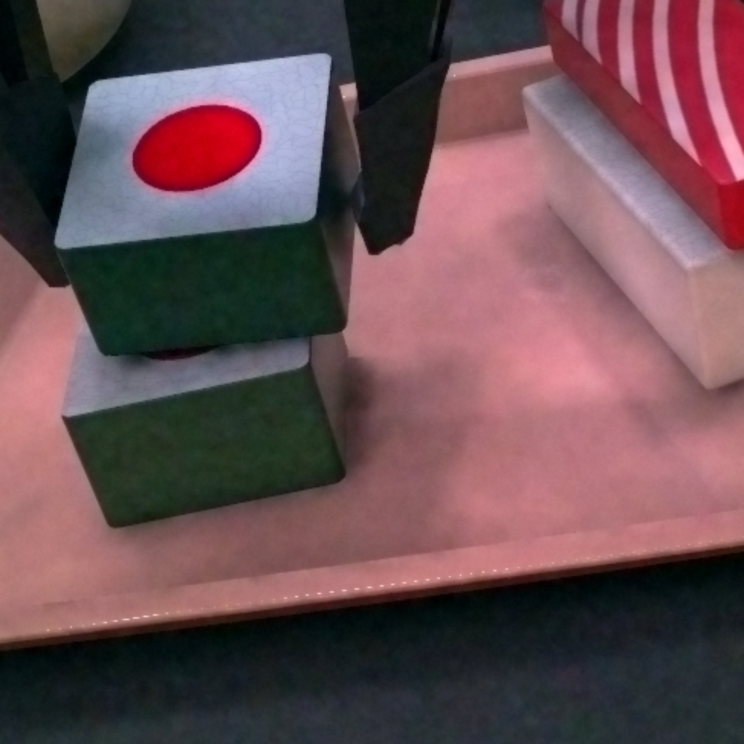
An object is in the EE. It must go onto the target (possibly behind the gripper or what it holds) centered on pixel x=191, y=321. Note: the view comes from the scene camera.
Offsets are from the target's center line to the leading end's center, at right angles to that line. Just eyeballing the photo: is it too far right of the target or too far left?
It's too far right.
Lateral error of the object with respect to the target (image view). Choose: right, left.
Right
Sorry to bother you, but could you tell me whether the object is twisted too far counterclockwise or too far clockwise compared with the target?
Clockwise
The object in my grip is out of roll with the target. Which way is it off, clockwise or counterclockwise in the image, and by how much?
Clockwise, by 6°.
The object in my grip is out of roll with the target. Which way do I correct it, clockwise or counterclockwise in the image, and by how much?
Counterclockwise, by 6°.
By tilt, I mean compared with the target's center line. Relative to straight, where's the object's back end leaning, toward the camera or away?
It's leaning toward the camera.
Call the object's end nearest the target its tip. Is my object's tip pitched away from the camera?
Yes.
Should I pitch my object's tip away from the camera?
No.
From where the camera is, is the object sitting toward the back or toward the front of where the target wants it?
back
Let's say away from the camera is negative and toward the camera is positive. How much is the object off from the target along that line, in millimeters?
-4.7 mm
